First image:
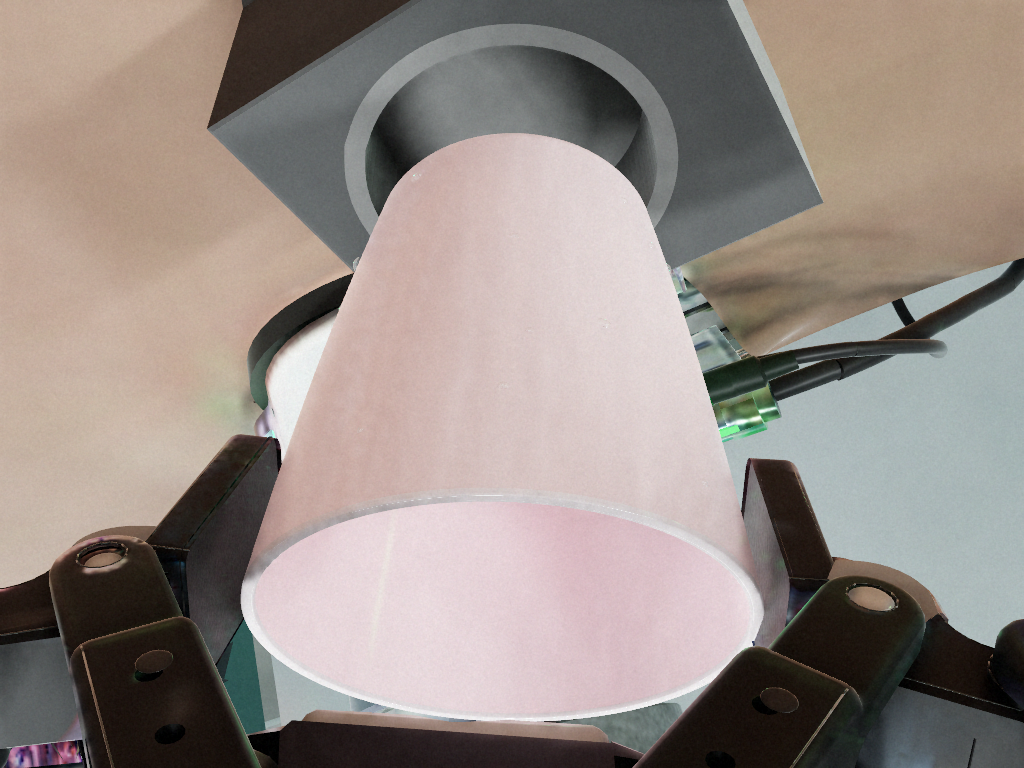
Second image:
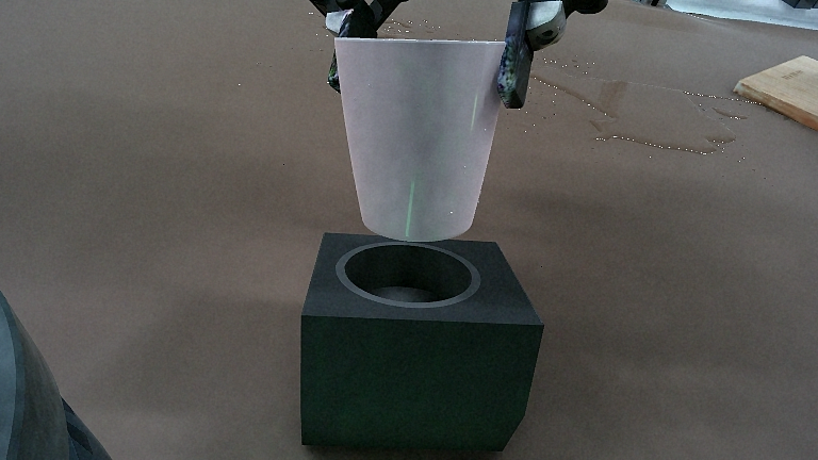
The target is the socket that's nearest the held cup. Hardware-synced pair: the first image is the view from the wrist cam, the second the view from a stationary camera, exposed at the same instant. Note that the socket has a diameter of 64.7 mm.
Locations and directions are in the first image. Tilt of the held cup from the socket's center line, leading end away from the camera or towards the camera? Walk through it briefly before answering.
If it were straight, the held cup would be seen about 41° from end-on
It's seen about 43° from end-on
Its tail end leans 43 - 41 = 2° away from the camera, so its leading end points towards the camera
Final answer: towards
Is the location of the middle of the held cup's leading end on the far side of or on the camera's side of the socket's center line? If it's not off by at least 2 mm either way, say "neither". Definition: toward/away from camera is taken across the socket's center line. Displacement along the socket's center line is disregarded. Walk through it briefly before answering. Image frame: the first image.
The first image: leading end at (515, 237), socket at (511, 178)
The second image: leading end at (417, 222), socket at (408, 270)
Let g be the gap along the axis, d the offset away from the first image's camera, and s the offset to the right in the first image
s ≈ 0.3 mm
In the first image it looks 11.7 mm out along the axis: 0.61 g + 0.79 d = 11.7
In the second image it looks 24.1 mm out along the axis: 0.9 g - 0.4 d - 0.18 s = 24.1
Solving: g = 24.9 mm, d = -4.4 mm
Final answer: camera's side
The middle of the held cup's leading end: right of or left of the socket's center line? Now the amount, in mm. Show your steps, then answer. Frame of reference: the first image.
Leading end at (515, 237), socket at (511, 178)
Gap along the axis ≈ 24.9 mm
Pushed straight in, it lands at (512, 162)
Its miss has a component of 1.5 px right
Scale that way ≈ 4.55 px/mm
Offset = 1.5 / 4.55 = 0.3 mm
Final answer: right, 0.3 mm
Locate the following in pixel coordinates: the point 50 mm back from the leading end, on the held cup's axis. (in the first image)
(508, 440)
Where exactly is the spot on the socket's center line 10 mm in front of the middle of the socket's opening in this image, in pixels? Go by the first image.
(512, 207)
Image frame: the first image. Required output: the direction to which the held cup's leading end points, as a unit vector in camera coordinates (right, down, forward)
[0.03, -0.78, 0.62]
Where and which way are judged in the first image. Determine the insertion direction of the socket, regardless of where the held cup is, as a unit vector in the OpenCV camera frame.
[-0.03, -0.76, 0.65]
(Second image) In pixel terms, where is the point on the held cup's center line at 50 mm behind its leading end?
(420, 120)
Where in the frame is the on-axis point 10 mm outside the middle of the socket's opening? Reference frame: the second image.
(409, 252)
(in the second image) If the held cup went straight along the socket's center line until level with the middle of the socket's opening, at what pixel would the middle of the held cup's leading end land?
(412, 267)
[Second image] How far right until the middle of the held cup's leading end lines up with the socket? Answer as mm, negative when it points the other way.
-2.1
